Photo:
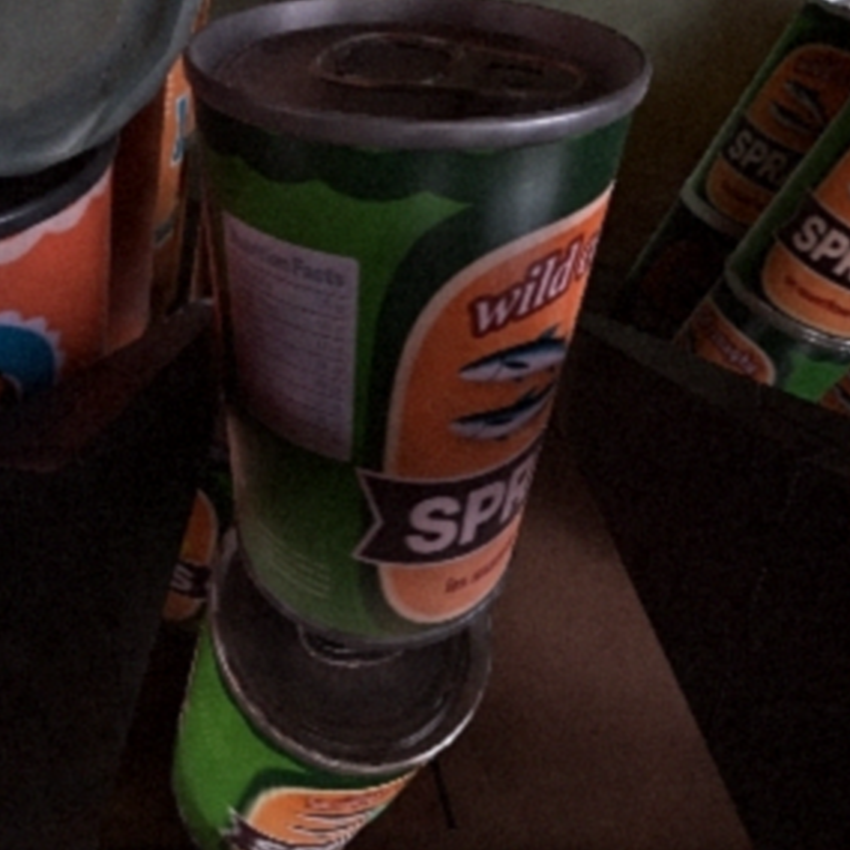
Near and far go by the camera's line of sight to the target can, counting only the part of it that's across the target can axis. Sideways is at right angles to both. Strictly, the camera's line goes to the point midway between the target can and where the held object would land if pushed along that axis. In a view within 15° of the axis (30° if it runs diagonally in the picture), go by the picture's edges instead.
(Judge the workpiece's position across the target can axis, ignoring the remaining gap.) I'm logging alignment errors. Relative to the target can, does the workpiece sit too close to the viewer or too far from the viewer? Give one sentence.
It sits too far from the viewer.

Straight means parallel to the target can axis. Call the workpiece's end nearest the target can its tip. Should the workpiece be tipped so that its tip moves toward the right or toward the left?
Its tip should move toward the left.
